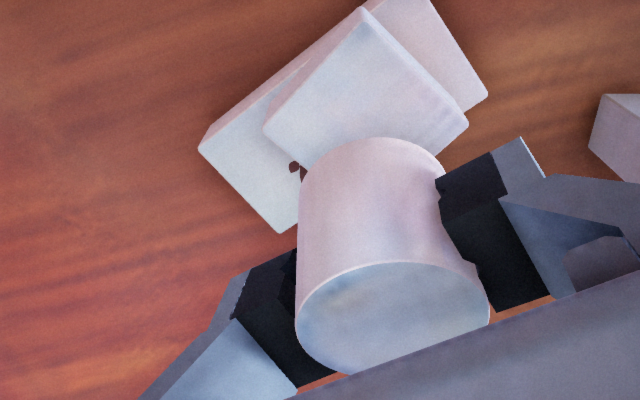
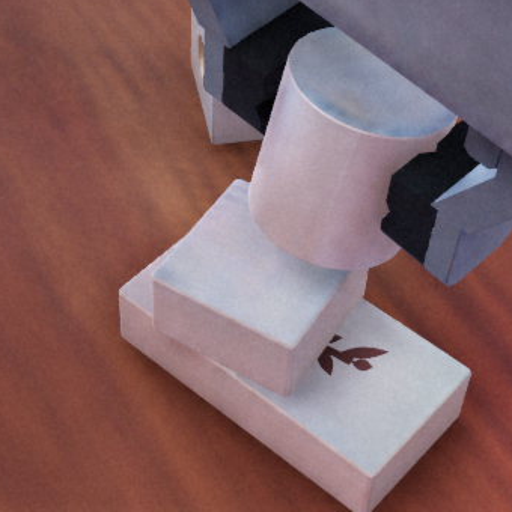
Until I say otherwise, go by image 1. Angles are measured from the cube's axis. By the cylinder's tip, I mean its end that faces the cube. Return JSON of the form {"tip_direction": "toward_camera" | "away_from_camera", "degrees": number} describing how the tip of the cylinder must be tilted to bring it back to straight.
{"tip_direction": "away_from_camera", "degrees": 11.1}
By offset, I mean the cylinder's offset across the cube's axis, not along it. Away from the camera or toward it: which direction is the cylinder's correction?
Toward the camera.
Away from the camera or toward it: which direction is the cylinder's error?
Away from the camera.
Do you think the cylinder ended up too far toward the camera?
No
